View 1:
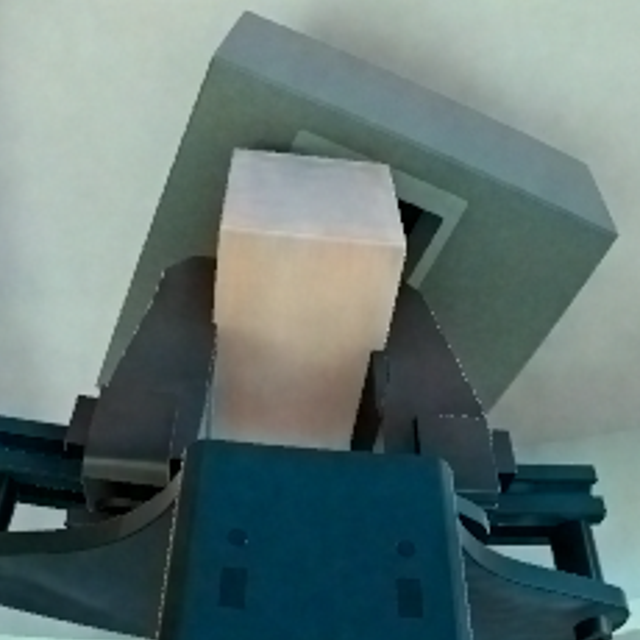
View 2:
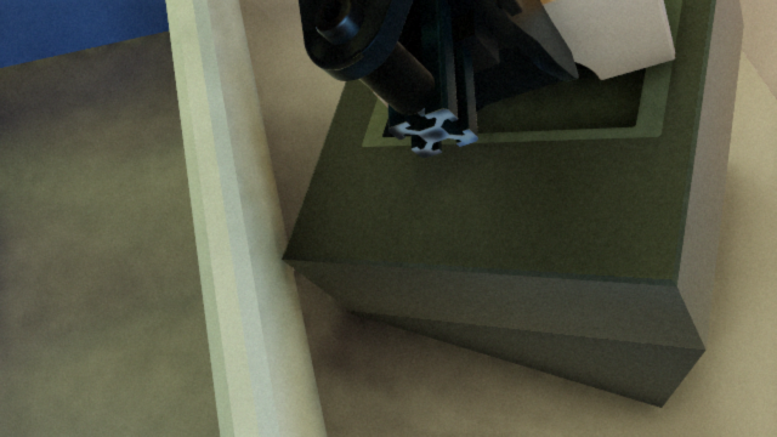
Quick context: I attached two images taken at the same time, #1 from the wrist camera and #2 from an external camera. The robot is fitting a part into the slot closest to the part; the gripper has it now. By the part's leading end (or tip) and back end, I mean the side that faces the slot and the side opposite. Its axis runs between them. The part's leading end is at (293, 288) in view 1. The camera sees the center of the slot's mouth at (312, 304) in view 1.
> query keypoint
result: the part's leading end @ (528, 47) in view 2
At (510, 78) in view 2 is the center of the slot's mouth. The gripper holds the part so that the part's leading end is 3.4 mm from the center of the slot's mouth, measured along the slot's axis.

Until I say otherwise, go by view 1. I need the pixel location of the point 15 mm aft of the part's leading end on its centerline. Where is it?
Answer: (293, 334)

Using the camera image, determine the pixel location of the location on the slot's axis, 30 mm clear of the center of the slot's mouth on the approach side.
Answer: (295, 400)

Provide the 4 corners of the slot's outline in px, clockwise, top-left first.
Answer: (302, 156), (445, 218), (320, 422), (201, 375)

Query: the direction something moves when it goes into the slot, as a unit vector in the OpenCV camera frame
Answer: [0.16, -0.49, 0.86]

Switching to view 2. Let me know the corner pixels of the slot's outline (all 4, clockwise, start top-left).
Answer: (413, 40), (656, 10), (635, 127), (381, 137)

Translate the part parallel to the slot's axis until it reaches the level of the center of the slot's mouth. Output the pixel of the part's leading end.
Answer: (533, 56)

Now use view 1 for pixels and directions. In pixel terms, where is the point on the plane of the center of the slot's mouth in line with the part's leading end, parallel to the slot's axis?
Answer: (295, 279)

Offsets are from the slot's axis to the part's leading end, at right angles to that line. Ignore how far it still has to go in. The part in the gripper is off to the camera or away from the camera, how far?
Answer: To the camera, 5.6 mm.

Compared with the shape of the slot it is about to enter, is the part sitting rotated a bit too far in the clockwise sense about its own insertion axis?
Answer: No

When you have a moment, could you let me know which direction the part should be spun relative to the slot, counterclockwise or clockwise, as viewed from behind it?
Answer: Clockwise

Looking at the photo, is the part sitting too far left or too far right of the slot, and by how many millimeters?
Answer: Too far left, 4.5 mm

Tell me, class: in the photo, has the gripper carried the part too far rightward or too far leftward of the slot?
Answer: It has carried it too far leftward.

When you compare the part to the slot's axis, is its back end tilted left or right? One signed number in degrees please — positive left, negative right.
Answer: -7

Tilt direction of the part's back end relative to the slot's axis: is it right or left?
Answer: Right
